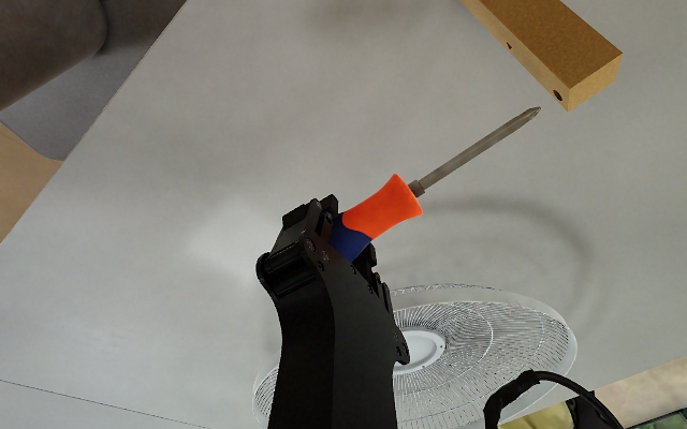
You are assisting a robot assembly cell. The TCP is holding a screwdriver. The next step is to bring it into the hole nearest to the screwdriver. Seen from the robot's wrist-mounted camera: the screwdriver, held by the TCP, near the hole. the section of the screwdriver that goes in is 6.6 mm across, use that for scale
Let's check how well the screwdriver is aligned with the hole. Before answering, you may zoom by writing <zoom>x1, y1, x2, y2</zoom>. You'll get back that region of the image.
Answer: <zoom>490, 60, 600, 170</zoom>
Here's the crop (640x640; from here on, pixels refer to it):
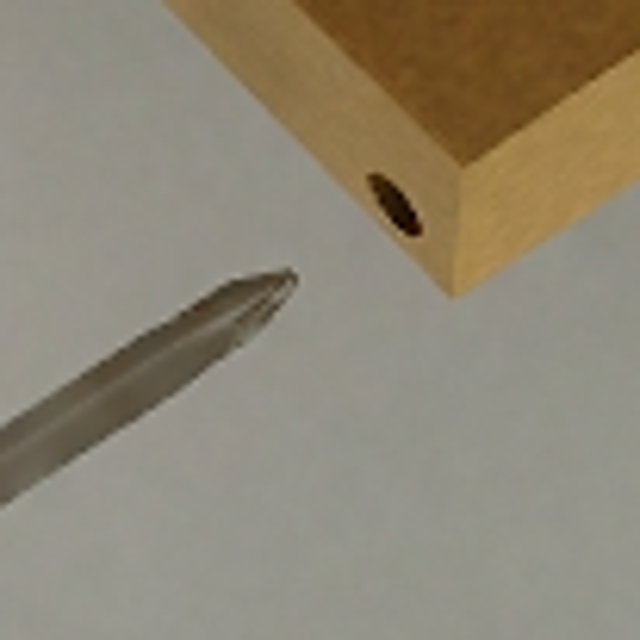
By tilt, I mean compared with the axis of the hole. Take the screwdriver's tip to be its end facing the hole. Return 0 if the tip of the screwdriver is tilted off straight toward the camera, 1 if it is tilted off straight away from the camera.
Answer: 1
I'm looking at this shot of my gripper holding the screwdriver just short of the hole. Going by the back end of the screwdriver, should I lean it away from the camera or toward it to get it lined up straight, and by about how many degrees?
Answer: Away from the camera, 8.9°
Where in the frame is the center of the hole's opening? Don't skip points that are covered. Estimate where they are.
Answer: (394, 205)
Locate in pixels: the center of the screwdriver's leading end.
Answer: (292, 276)
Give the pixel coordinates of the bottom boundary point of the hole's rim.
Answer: (419, 237)
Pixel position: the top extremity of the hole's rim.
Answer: (370, 172)
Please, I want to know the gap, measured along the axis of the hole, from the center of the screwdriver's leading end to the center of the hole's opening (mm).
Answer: 10.0
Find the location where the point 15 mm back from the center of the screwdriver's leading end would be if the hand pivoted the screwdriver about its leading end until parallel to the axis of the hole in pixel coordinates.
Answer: (143, 377)
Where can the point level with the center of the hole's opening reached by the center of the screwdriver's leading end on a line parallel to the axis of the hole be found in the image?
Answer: (397, 204)
